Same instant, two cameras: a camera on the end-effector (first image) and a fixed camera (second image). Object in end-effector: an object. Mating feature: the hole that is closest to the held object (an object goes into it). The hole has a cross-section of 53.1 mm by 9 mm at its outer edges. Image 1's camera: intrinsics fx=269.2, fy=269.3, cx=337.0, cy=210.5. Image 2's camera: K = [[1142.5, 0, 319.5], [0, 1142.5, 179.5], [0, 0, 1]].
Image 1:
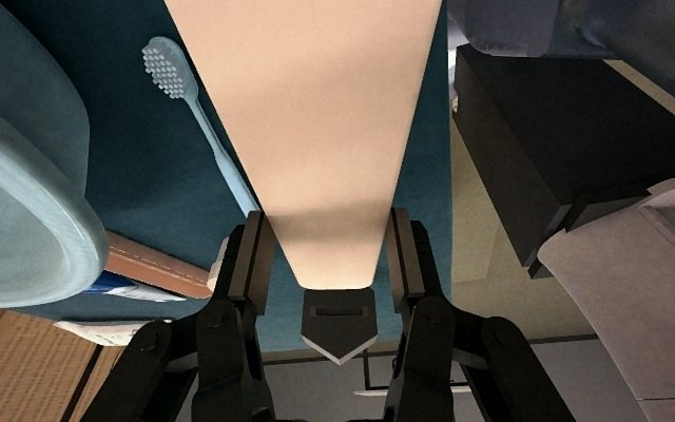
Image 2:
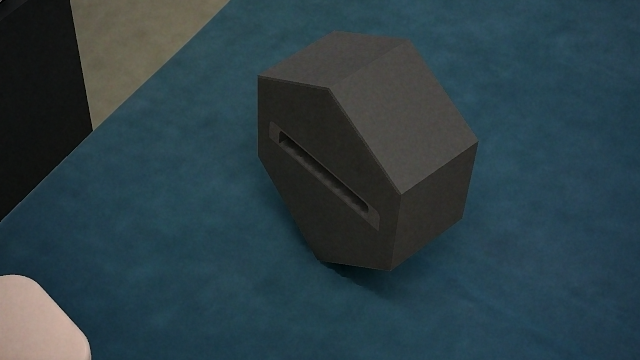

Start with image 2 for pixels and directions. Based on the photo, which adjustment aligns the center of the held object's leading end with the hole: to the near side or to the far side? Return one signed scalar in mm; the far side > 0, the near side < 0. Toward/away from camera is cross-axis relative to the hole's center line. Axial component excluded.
13.9

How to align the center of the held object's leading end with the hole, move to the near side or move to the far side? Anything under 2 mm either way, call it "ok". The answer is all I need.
Far side

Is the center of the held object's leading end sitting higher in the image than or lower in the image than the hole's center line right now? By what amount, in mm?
9.3 mm higher

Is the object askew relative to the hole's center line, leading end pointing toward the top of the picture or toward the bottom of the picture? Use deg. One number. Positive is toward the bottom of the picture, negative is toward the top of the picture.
1.8

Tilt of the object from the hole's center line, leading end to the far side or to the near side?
Far side

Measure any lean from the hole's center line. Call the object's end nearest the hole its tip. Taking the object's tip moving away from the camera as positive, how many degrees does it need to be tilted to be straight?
-3.3°
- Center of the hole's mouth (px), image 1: x=339, y=311
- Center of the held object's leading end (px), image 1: x=336, y=285
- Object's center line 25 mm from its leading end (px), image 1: x=334, y=273
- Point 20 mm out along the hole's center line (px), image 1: x=338, y=305
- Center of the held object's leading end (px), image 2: x=62, y=312
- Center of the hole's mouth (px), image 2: x=322, y=173
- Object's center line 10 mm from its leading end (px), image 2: x=36, y=327
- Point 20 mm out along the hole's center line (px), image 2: x=284, y=198
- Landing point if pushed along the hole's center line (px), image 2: x=323, y=144
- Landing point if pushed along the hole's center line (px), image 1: x=339, y=327

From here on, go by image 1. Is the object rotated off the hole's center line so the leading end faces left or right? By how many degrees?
0.3° right
